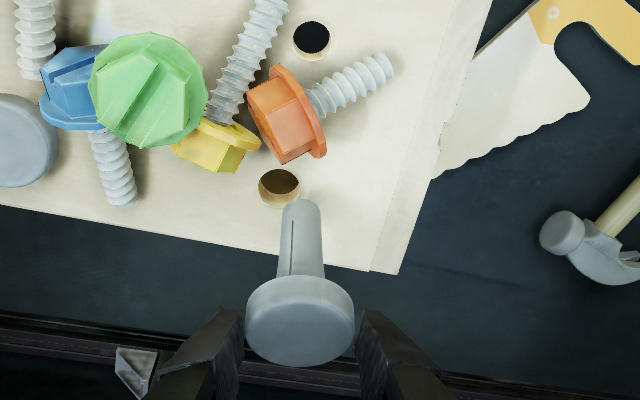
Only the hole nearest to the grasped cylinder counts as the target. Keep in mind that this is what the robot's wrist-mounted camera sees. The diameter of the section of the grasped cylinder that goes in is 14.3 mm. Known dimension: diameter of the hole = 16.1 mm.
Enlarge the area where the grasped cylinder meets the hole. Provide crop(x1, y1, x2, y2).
crop(190, 120, 430, 360)
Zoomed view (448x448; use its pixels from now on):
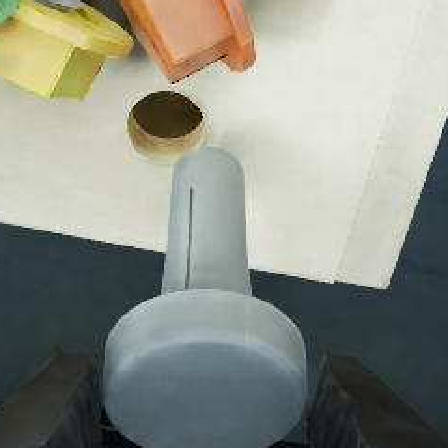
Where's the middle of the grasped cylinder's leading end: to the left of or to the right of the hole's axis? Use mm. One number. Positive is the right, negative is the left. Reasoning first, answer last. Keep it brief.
Leading end at [208, 173], hole at [166, 127]
Gap along the axis ≈ 13.7 mm
Pushed straight in, it lands at [208, 143]
Its miss has a component of 42.4 px to the right
Scale that way ≈ 4.84 px/mm
Offset = 42.4 / 4.84 = 8.8 mm
So: 8.8
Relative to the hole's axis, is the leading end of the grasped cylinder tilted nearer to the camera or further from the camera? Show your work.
If it were straight, the grasped cylinder would be seen about 27° from end-on
It's seen about 41° from end-on
Its rear end leans 41 - 27 = 14° further from the camera, so its leading end points nearer to the camera
So: nearer
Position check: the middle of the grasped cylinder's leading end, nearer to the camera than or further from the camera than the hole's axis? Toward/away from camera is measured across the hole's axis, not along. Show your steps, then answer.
Leading end at [208, 173], hole at [166, 127]
Gap along the axis ≈ 13.7 mm
Pushed straight in, it lands at [208, 143]
Its miss has a component of 14.3 px further from the camera
Scale that way ≈ 4.37 px/mm
Offset = 14.3 / 4.37 = 3.3 mm
So: further
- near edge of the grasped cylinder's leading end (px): [209, 146]
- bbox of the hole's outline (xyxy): [126, 91, 205, 162]
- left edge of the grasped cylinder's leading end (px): [172, 172]
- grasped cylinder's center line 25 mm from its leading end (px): [206, 266]
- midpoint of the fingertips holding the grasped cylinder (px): [205, 376]
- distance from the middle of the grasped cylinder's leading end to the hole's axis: 9.3 mm
